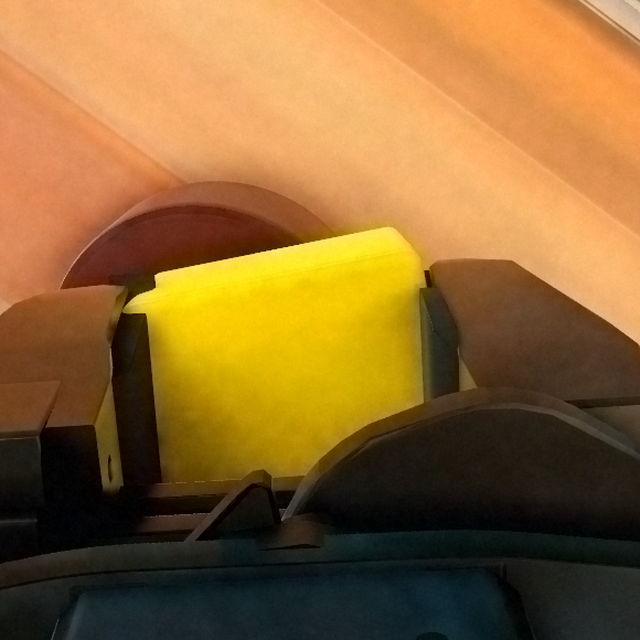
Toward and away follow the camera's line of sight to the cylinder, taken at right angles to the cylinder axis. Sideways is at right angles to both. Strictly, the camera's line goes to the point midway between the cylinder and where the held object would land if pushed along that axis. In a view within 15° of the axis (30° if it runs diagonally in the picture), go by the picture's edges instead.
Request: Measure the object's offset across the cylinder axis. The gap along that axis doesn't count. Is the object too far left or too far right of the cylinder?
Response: right
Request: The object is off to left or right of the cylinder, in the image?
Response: Right
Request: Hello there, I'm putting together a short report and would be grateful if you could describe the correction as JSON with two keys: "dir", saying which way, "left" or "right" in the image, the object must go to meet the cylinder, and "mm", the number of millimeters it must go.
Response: {"dir": "left", "mm": 10.3}
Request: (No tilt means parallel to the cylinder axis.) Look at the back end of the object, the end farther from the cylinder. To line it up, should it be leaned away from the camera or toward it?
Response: Away
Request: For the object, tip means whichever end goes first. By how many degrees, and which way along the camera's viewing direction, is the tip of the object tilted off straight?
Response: 13° away from the camera
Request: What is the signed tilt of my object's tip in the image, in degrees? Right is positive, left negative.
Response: -3°
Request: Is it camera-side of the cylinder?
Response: Yes.
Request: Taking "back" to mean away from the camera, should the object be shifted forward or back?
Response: back
